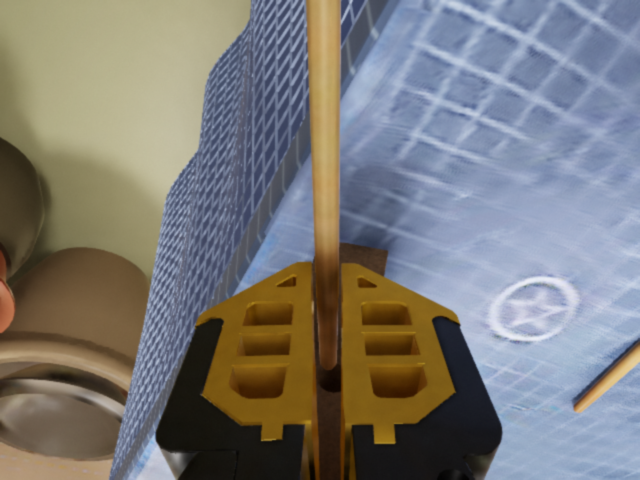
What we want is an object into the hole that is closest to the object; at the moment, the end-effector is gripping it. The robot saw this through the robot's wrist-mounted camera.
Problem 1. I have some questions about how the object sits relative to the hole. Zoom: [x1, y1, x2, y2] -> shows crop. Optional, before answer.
[270, 290, 390, 410]
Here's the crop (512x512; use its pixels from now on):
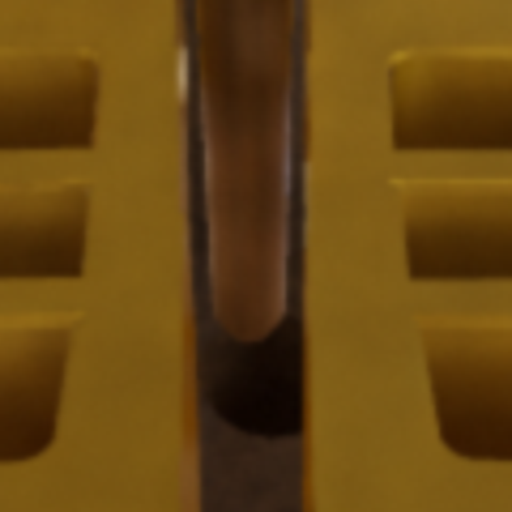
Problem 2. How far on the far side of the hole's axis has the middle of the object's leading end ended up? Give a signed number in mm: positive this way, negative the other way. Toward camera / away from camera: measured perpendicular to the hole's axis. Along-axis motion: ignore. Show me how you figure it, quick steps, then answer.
Leading end at (249, 326), hole at (270, 374)
Gap along the axis ≈ 6.8 mm
Pushed straight in, it lands at (243, 377)
Its miss has a component of 6.4 px nearer to the camera
Scale that way ≈ 12.29 px/mm
Offset = 6.4 / 12.29 = 0.5 mm
Answer: -0.5
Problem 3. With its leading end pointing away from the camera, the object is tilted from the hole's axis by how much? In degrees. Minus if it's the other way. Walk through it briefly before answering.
If it were straight, the object would be seen about 32° from end-on
It's seen about 41° from end-on
Its rear end leans 41 - 32 = 9° further from the camera, so its leading end points nearer to the camera
Answer: -9
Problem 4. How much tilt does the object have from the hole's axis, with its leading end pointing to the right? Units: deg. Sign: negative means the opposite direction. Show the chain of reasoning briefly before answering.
Leading end at (249, 326)
20 mm back along its center line: (246, 121)
If it were straight, that would be at (268, 161)
The difference has a component of 27.0 px to the left
At about 15.48 px/mm, that's 27.0 / 15.48 = 1.7 mm
Its rear end leans asin(1.7 / 20) = 5° that way, so its leading end points to the right
Answer: +5
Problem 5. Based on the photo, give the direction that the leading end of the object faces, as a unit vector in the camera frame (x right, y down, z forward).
[0.02, 0.79, 0.61]
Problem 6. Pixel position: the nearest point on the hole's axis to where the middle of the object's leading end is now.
(277, 324)
